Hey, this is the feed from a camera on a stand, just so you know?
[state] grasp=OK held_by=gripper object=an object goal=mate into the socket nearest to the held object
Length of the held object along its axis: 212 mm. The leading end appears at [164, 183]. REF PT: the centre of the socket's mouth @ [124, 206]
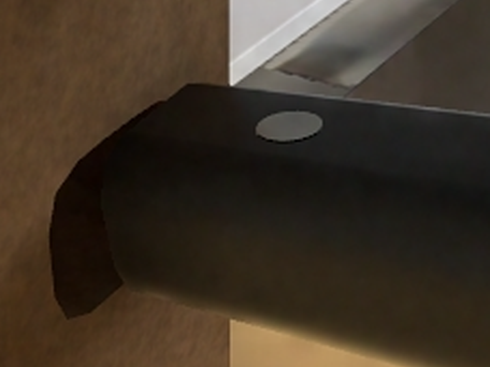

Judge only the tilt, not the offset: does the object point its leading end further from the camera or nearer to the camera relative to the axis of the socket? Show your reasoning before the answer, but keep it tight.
If it were straight, the object would be seen about 62° from end-on
It's seen about 56° from end-on
Its rear end leans 62 - 56 = 6° nearer to the camera, so its leading end points further from the camera
So: further
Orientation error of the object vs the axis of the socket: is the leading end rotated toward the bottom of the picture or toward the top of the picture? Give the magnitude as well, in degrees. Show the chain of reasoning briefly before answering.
Leading end at [164, 183]
30 mm back along its center line: [409, 229]
If it were straight, that would be at [410, 265]
The difference has a component of 33.7 px toward the top of the picture
At about 9.64 px/mm, that's 33.7 / 9.64 = 3.5 mm
Its rear end leans asin(3.5 / 30) = 7° that way, so its leading end points toward the bottom of the picture
So: down, 7 deg
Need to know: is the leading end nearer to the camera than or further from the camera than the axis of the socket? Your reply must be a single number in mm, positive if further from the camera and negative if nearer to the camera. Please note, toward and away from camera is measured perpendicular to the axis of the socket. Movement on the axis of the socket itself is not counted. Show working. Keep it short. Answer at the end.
Leading end at [164, 183], socket at [124, 206]
Gap along the axis ≈ 1.5 mm
Pushed straight in, it lands at [153, 179]
Its miss has a component of 18.5 px further from the camera
Scale that way ≈ 4.14 px/mm
Offset = 18.5 / 4.14 = 4.5 mm
So: +4.5
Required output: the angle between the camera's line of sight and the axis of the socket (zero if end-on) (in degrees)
60 deg
